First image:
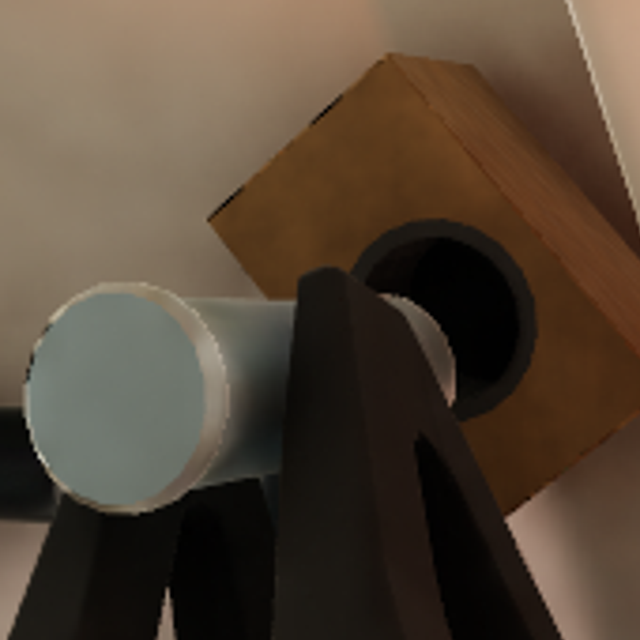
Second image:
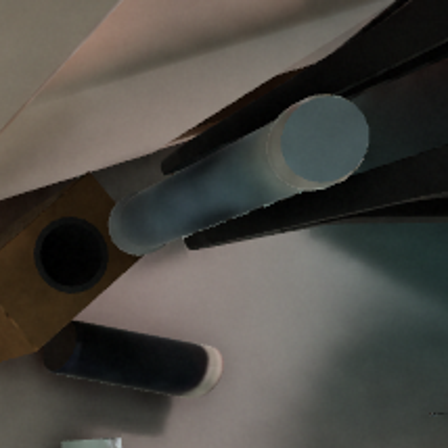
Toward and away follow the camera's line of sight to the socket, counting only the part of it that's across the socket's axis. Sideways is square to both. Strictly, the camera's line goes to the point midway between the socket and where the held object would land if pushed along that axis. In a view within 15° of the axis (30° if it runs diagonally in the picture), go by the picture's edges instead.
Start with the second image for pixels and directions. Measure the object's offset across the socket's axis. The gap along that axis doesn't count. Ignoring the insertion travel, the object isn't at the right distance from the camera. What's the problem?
It's too far from the camera.
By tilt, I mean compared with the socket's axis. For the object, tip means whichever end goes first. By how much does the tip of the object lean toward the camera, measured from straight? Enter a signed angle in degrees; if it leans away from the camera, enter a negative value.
-8°
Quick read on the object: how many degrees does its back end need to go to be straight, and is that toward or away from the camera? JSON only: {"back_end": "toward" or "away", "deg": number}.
{"back_end": "away", "deg": 8}
